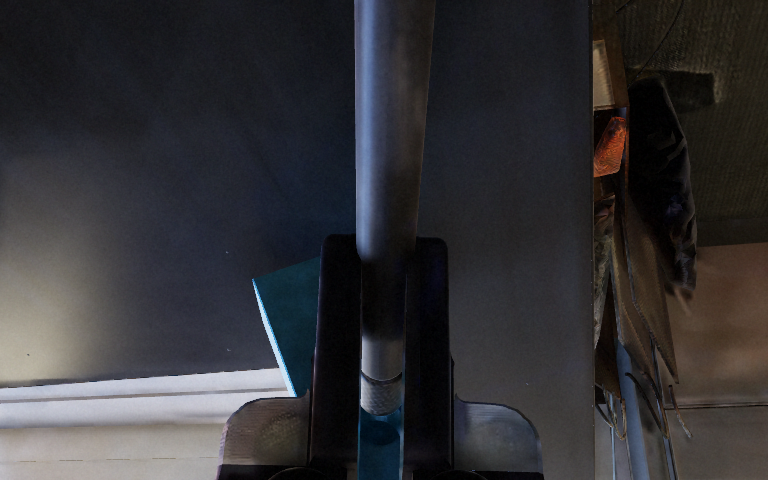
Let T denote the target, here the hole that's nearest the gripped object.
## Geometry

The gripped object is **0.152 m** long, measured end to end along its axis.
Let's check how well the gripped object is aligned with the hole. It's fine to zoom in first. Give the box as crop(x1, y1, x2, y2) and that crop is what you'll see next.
crop(320, 290, 490, 460)
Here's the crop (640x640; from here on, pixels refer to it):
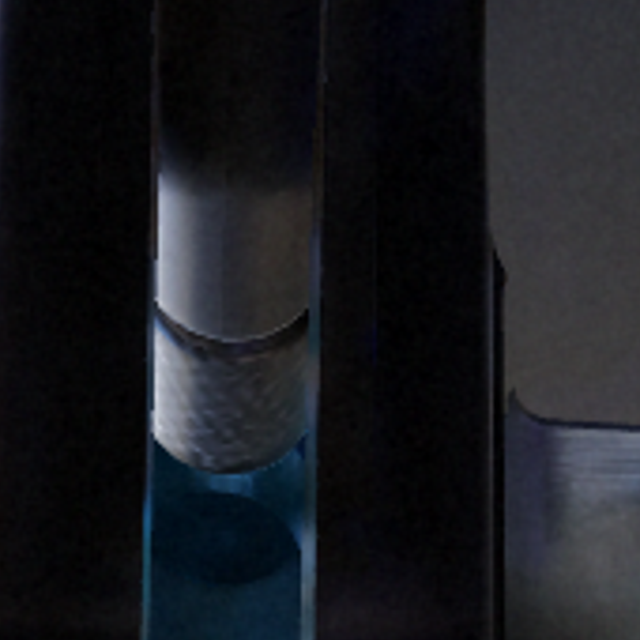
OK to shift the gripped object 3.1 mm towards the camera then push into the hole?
Not yet. Swing the gripped object's tail end 8° towards the camera, pivoting on its leading end. Then make that move, and slide it straight in.
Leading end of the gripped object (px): (226, 407)
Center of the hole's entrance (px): (221, 497)
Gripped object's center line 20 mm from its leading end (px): (233, 217)
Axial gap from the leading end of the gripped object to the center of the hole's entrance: 5.9 mm
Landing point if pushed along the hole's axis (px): (224, 443)
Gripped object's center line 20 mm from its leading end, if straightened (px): (233, 267)
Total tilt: 8°
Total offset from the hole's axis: 3.1 mm
